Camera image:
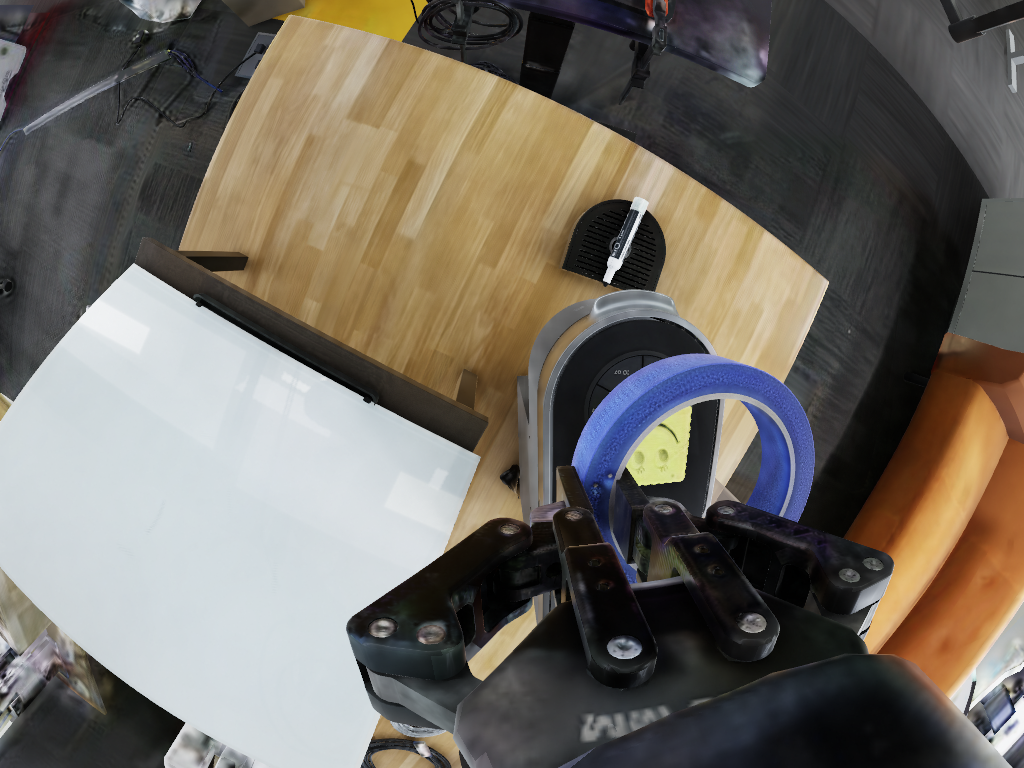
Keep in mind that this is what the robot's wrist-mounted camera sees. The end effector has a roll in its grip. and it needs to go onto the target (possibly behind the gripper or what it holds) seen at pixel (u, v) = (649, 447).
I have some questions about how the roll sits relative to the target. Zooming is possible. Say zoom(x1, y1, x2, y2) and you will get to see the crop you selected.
zoom(490, 330, 870, 710)
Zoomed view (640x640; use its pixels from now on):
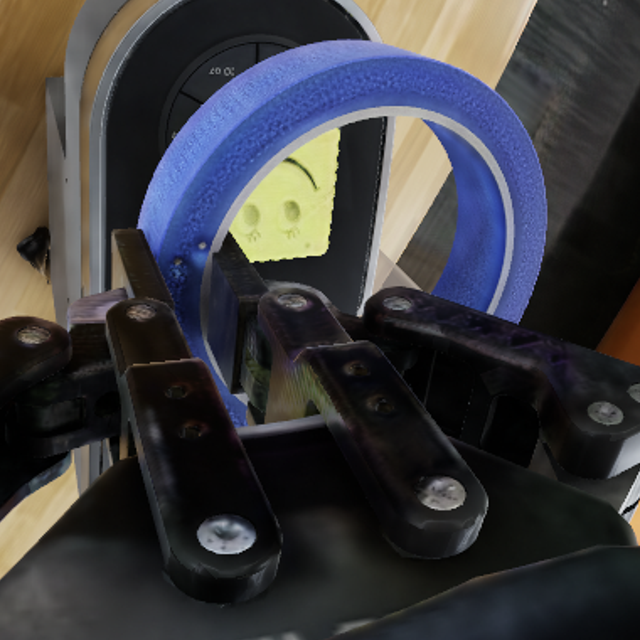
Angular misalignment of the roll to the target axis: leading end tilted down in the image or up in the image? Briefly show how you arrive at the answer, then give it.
Leading end at [331, 241]
20 mm back along its center line: [362, 273]
If it were straight, that would be at [364, 277]
The difference has a component of 3.7 px up in the image
At about 3.86 px/mm, that's 3.7 / 3.86 = 1.0 mm
Its tail end leans asin(1.0 / 20) = 3° that way, so its leading end points down in the image
So: Down
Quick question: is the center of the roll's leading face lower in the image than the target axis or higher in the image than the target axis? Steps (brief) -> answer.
Leading end at [331, 241], target at [269, 198]
Gap along the axis ≈ 68.5 mm
Pushed straight on, it lands at [250, 154]
Its miss has a component of 44.9 px up in the image
Scale that way ≈ 2.76 px/mm
Offset = 44.9 / 2.76 = 16.3 mm
So: Higher
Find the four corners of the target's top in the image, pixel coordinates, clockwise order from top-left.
[201, 132], [342, 124], [328, 256], [194, 269]
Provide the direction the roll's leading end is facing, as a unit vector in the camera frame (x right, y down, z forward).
[-0.02, -0.20, 0.98]
